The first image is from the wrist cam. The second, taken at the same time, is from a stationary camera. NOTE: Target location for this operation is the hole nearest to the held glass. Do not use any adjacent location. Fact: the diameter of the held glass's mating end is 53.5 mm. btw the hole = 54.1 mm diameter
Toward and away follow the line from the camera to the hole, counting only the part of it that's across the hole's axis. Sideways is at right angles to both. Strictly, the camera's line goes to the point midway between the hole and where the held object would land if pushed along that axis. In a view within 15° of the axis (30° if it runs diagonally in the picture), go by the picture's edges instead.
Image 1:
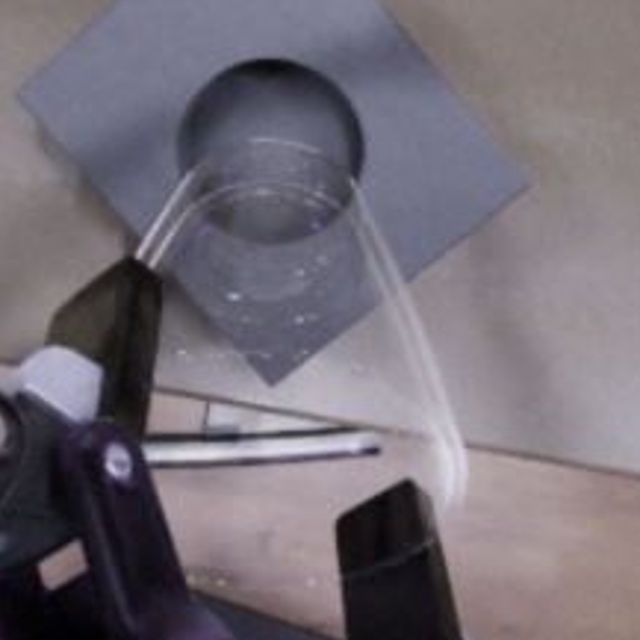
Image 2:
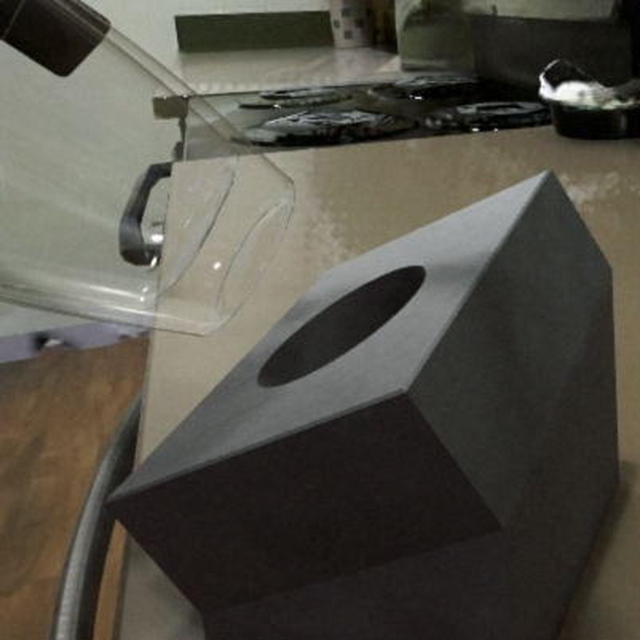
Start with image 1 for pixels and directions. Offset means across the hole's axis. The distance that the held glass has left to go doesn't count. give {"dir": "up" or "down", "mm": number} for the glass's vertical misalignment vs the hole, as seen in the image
{"dir": "down", "mm": 9.4}
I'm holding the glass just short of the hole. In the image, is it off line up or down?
down
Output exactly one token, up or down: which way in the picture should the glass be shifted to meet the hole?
up
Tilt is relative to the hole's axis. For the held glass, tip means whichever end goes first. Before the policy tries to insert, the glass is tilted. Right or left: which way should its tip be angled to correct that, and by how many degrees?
Right, 3 degrees
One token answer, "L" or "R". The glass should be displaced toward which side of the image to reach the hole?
L
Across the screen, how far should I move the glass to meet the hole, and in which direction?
2.0 mm to the left
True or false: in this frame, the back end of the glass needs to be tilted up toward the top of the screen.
True
